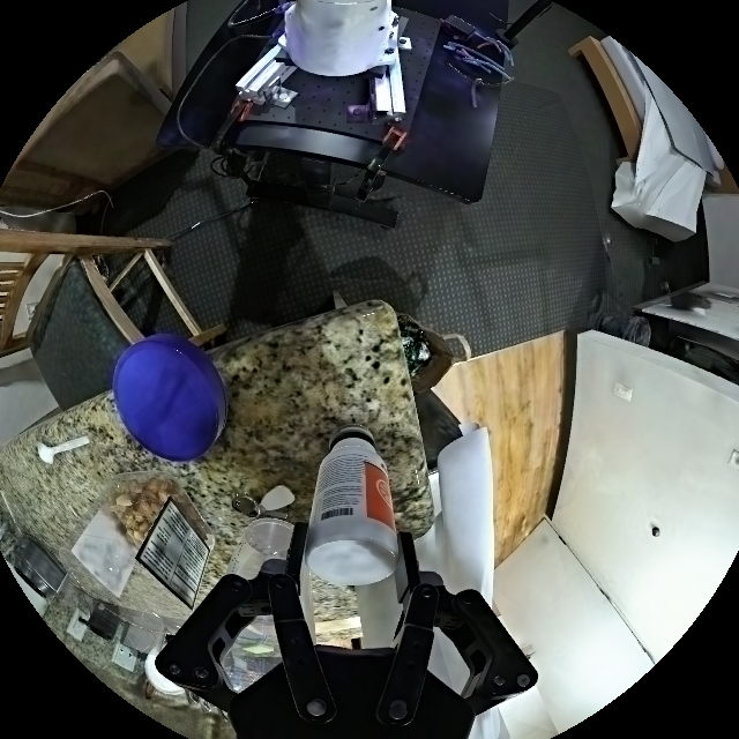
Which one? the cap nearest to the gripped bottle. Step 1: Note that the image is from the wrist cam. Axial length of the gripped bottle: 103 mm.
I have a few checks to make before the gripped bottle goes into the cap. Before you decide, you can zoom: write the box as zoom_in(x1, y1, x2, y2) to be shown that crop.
zoom_in(270, 400, 470, 600)
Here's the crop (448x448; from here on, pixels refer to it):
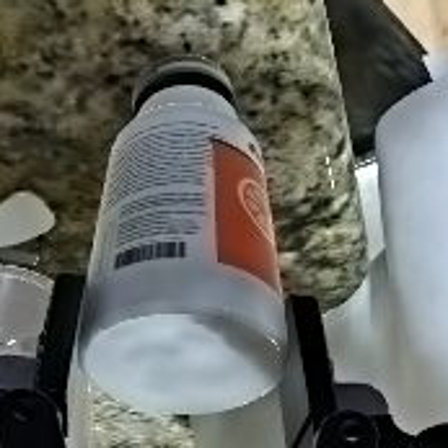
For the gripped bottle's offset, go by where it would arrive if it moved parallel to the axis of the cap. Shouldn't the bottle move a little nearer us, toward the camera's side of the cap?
No
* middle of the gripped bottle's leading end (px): (187, 128)
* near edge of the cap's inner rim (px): (179, 74)
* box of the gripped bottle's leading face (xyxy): [136, 85, 238, 167]
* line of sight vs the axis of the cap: 35°
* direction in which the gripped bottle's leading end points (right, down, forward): [-0.03, -0.30, 0.95]
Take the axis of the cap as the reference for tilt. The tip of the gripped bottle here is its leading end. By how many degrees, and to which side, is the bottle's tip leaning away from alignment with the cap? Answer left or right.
6 degrees, right
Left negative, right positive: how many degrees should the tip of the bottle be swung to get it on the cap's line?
-6°
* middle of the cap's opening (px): (185, 115)
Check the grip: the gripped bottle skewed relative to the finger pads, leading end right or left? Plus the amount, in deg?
0°
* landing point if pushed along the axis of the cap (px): (184, 108)
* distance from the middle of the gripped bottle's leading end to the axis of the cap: 3 mm
